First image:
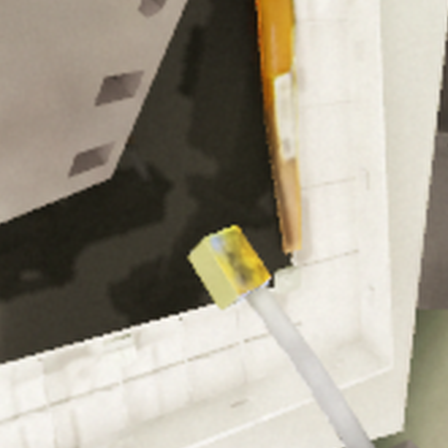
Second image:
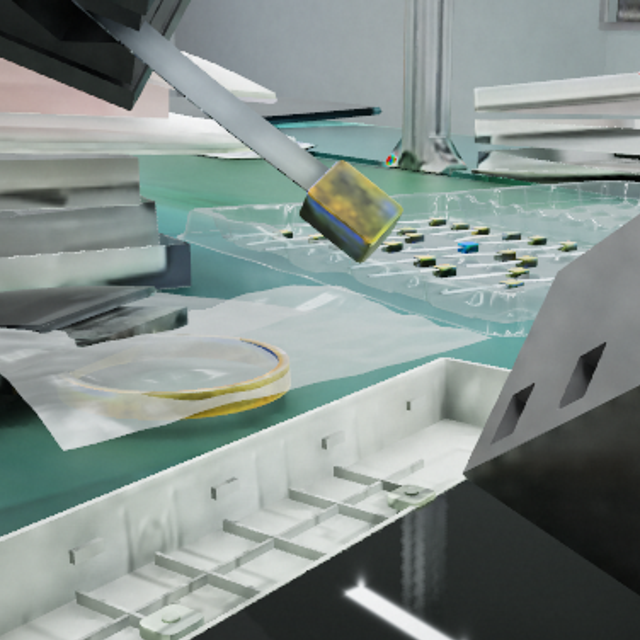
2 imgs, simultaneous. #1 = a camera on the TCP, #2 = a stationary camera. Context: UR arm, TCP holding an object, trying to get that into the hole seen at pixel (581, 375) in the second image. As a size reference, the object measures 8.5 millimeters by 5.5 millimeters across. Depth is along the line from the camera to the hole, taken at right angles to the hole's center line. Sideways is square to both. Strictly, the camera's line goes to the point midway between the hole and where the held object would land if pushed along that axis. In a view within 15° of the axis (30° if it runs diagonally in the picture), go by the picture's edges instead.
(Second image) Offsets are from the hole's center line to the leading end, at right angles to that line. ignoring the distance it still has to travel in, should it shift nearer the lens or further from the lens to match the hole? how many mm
nearer the lens, 9 mm
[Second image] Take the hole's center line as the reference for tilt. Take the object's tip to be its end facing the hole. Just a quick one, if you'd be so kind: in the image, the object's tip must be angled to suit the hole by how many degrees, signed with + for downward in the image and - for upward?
-3°
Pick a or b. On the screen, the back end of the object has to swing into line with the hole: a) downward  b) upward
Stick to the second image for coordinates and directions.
a
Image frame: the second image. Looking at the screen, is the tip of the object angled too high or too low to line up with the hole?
Too low
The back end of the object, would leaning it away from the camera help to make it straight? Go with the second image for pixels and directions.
No
